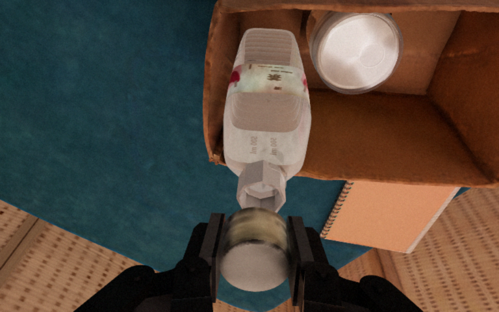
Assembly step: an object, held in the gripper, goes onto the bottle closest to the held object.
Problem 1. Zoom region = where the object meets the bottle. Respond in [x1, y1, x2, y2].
[190, 172, 330, 312]
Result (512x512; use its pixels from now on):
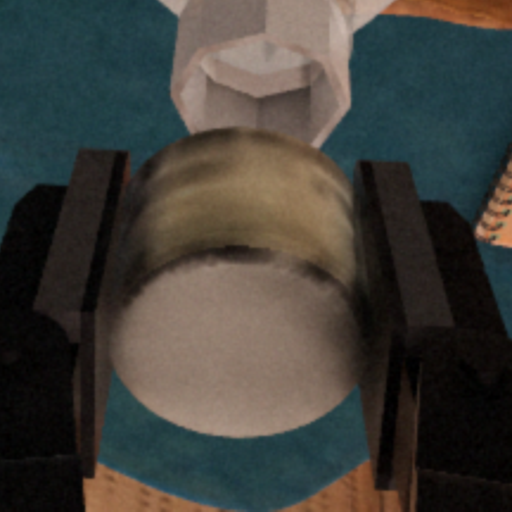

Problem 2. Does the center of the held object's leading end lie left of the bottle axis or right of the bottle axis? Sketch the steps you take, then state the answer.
Leading end at (239, 226), bottle at (260, 100)
Gap along the axis ≈ 22.9 mm
Pushed straight on, it lands at (245, 102)
Its miss has a component of 14.2 px left
Scale that way ≈ 6.81 px/mm
Offset = 14.2 / 6.81 = 2.1 mm
Answer: Left

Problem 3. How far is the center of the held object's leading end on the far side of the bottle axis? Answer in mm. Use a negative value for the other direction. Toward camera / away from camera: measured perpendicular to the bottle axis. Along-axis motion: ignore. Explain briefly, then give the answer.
Leading end at (239, 226), bottle at (260, 100)
Gap along the axis ≈ 22.9 mm
Pushed straight on, it lands at (245, 102)
Its miss has a component of 3.1 px away from the camera
Scale that way ≈ 4.91 px/mm
Offset = 3.1 / 4.91 = 0.6 mm
Answer: 0.6

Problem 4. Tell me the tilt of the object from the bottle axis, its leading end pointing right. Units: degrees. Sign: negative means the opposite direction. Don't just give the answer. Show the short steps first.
Leading end at (239, 226)
20 mm back along its center line: (239, 341)
If it were straight, that would be at (233, 360)
The difference has a component of 5.2 px right
At about 8.5 px/mm, that's 5.2 / 8.5 = 0.6 mm
Its tail end leans asin(0.6 / 20) = 2° that way, so its leading end points left
Answer: -2

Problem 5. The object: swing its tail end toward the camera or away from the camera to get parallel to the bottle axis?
Away

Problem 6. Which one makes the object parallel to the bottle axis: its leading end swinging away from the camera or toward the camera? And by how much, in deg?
Toward, 10°
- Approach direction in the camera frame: [0.05, -0.60, 0.80]
